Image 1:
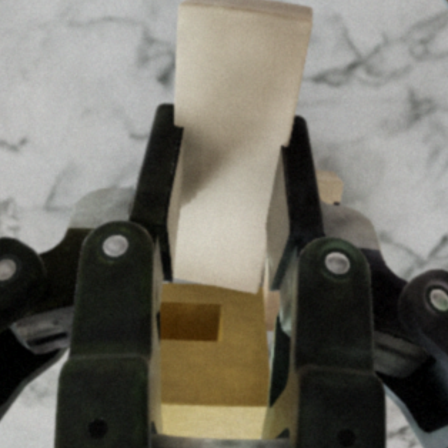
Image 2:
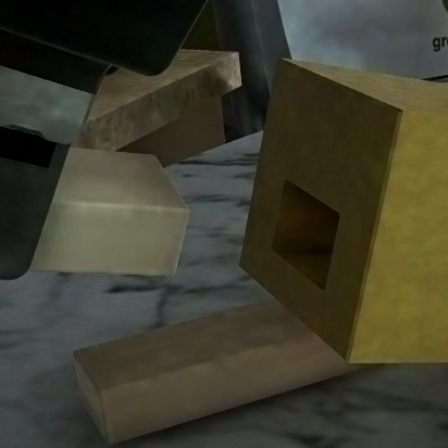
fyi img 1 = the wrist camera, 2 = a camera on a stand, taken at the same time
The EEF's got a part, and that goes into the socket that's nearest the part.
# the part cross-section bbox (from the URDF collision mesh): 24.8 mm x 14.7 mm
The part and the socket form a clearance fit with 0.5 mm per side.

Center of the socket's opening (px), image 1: [183, 320]
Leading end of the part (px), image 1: [219, 268]
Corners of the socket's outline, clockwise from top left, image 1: [148, 301], [221, 304], [222, 341], [143, 338]
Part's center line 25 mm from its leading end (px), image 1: [226, 201]
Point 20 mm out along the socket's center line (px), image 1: [183, 282]
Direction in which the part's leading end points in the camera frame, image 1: [-0.10, 0.64, 0.76]
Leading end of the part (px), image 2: [165, 213]
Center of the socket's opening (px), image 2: [304, 232]
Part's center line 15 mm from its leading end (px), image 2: [89, 209]
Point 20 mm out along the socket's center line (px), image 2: [211, 226]
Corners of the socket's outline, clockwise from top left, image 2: [285, 178], [340, 213], [324, 291], [271, 249]
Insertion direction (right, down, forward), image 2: [0.85, 0.05, 0.52]
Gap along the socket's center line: 25.5 mm
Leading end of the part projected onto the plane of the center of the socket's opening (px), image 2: [282, 221]
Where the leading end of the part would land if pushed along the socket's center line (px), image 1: [214, 319]
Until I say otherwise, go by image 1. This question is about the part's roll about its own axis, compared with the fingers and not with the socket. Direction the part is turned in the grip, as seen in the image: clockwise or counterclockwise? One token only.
clockwise
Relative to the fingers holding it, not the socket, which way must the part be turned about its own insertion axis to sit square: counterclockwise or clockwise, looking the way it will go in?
Counterclockwise
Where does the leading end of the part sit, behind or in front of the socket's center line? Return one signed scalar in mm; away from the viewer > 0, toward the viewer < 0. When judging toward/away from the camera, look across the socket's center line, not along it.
1.1
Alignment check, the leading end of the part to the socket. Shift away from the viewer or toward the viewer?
Toward
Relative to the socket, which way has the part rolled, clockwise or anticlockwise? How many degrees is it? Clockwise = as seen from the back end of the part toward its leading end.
11° clockwise
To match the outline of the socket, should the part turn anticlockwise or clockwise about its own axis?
Anticlockwise
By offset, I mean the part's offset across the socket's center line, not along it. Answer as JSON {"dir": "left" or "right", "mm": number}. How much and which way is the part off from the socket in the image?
{"dir": "right", "mm": 10.4}
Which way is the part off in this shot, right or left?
It's off to the right.
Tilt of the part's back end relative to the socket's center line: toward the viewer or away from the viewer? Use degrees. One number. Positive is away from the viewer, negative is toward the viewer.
1
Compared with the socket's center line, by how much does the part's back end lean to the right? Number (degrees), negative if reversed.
0
